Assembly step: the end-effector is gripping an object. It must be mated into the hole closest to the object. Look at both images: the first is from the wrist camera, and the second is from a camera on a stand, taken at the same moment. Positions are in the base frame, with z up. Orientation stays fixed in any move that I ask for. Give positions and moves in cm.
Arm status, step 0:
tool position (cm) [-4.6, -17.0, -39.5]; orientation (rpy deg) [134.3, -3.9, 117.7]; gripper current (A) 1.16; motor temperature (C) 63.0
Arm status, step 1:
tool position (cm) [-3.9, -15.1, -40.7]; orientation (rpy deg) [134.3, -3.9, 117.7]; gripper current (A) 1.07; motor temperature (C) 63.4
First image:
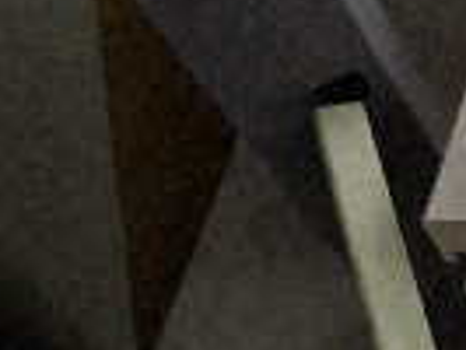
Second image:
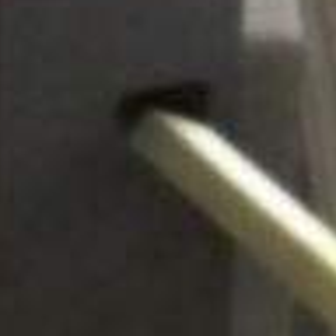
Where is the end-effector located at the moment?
[-3.9, -15.1, -40.7]
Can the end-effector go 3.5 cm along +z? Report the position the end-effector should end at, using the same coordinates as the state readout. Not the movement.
[-3.9, -15.1, -37.2]
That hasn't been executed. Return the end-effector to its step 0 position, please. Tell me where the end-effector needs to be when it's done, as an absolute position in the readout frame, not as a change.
[-4.6, -17.0, -39.5]
